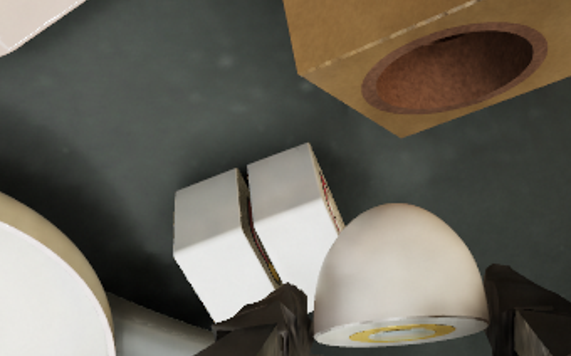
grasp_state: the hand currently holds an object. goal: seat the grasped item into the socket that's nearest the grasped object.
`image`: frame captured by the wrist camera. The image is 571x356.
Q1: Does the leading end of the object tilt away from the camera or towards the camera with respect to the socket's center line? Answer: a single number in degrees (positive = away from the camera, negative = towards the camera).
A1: 2

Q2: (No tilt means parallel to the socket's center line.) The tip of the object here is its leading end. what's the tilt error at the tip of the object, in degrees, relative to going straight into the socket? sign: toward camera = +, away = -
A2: -2°

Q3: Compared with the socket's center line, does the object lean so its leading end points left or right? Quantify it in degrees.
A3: right, 7 deg

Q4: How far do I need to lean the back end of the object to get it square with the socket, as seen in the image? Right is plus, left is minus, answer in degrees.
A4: 7°

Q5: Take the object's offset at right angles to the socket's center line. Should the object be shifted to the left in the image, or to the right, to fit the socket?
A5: It should be shifted to the right.

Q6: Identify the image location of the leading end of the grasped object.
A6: x=391, y=206

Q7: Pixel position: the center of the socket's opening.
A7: x=454, y=73

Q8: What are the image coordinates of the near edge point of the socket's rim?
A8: x=450, y=35

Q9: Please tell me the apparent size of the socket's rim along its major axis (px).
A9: 162 px

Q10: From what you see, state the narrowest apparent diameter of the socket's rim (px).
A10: 68 px

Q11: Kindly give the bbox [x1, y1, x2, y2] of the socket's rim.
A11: [375, 30, 533, 108]

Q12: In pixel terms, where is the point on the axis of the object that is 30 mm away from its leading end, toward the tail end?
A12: x=402, y=334

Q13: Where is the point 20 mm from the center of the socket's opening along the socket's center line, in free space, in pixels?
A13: x=473, y=150

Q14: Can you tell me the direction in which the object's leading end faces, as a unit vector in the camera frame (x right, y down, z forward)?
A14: [-0.08, -0.97, 0.23]

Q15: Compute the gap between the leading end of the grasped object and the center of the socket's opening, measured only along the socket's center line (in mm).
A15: 29.4 mm

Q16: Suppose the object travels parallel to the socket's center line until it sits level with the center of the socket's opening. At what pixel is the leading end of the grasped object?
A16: x=366, y=91

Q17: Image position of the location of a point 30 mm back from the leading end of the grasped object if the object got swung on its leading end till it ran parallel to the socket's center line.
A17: x=419, y=332
